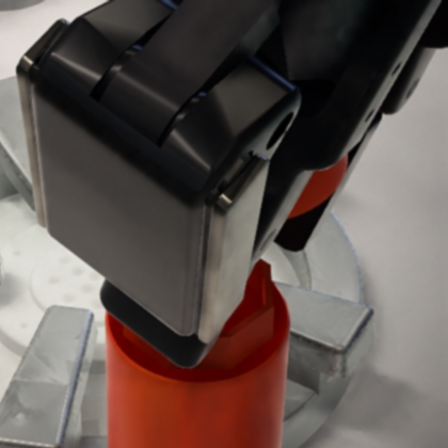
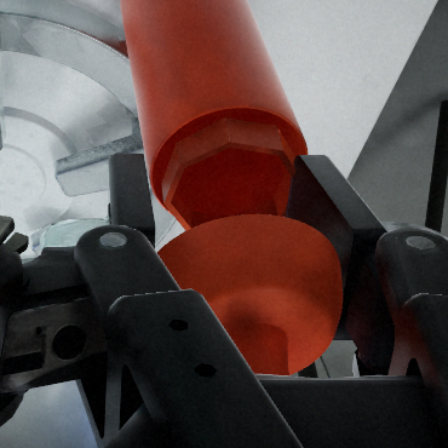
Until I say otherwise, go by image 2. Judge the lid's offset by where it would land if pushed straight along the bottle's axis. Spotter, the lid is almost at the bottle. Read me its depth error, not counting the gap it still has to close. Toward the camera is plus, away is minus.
+8 mm

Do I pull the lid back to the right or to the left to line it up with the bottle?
right

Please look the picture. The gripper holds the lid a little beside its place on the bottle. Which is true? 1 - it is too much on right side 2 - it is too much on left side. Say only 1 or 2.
2

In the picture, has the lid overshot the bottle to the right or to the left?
It has overshot to the left.
